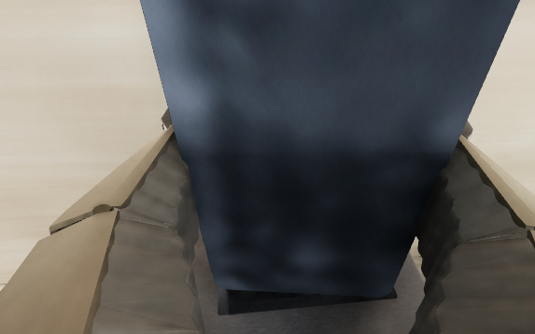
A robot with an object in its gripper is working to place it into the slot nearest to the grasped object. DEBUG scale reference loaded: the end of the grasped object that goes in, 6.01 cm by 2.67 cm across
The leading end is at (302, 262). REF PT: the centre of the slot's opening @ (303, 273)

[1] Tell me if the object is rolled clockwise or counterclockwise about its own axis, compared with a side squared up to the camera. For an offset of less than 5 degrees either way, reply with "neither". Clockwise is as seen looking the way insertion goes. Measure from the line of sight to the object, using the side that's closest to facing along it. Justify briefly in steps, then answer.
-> Across its leading end, its midline runs from (225, 258) to (380, 265)
Square to the camera, that would run from (226, 255) to (380, 268)
So it's rolled about 3° counterclockwise
Answer: neither

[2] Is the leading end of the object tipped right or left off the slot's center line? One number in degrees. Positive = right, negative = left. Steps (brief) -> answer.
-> Leading end at (302, 262)
50 mm back along its center line: (310, 149)
If it were straight, that would be at (307, 142)
The difference has a component of 3.0 px right
At about 3.7 px/mm, that's 3.0 / 3.7 = 0.8 mm
Its back end leans asin(0.8 / 50) = 1° that way, so its leading end points left
Answer: -1

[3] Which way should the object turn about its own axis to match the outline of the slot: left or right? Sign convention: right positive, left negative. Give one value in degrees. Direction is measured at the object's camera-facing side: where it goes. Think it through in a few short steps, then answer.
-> Across its leading end, its midline runs from (225, 258) to (380, 265)
Matched to the slot, that would run from (224, 268) to (377, 255)
So it's rolled about 9° left
Answer: 9

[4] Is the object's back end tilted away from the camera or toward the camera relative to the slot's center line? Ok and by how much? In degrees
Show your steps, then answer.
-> If it were straight, the object would be seen about 40° from end-on
It's seen about 36° from end-on
Its back end leans 40 - 36 = 4° toward the camera, so its leading end points away from the camera
Answer: toward, 4 degrees

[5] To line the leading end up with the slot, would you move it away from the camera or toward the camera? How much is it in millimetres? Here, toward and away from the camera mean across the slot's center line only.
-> toward, 0.6 mm
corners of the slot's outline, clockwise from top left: (219, 251), (373, 238), (398, 298), (217, 315)
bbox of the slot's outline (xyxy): [217, 238, 398, 315]
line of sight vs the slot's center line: 39 degrees
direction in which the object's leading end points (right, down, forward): [0.00, 0.74, 0.67]
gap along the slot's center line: 5.5 mm
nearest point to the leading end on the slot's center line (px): (303, 263)
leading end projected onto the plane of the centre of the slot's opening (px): (301, 271)
